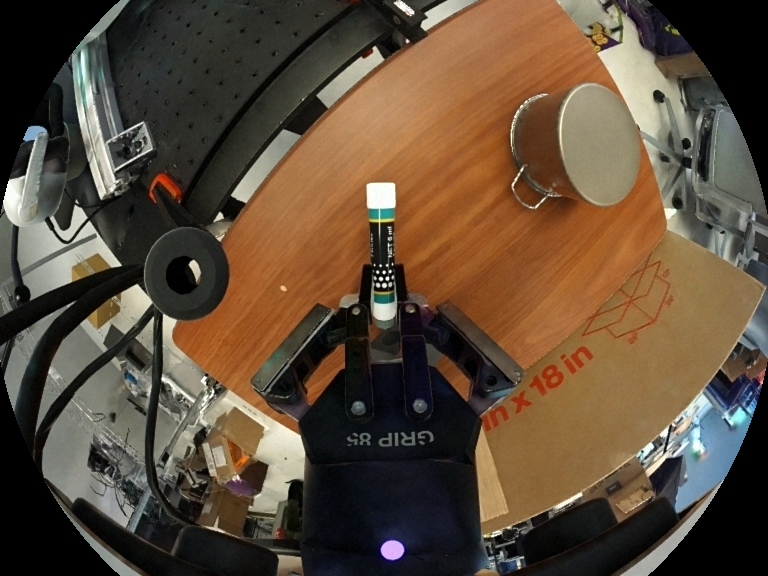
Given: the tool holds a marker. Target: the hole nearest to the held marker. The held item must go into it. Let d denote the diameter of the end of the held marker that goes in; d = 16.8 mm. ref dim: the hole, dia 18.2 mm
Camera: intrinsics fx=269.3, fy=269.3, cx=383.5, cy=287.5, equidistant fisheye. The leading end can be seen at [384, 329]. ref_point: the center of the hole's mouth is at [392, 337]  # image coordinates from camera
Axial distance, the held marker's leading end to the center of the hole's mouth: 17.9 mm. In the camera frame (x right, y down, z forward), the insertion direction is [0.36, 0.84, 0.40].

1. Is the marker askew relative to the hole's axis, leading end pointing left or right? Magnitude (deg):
left, 21°
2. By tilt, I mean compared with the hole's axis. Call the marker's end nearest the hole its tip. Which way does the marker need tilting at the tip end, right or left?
Right
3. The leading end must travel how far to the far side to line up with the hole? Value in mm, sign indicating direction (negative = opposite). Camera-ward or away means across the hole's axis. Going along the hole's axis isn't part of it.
12.0
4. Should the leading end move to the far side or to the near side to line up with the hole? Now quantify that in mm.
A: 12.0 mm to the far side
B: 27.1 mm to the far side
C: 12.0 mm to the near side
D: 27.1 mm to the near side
A
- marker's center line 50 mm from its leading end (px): [382, 263]
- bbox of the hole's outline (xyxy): [382, 330, 402, 345]
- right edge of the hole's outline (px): [402, 333]
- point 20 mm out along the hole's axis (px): [383, 318]
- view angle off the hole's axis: 56°
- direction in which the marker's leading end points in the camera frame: [0.03, 0.94, 0.35]
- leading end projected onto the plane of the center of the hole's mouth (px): [393, 347]
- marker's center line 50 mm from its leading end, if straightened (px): [357, 270]
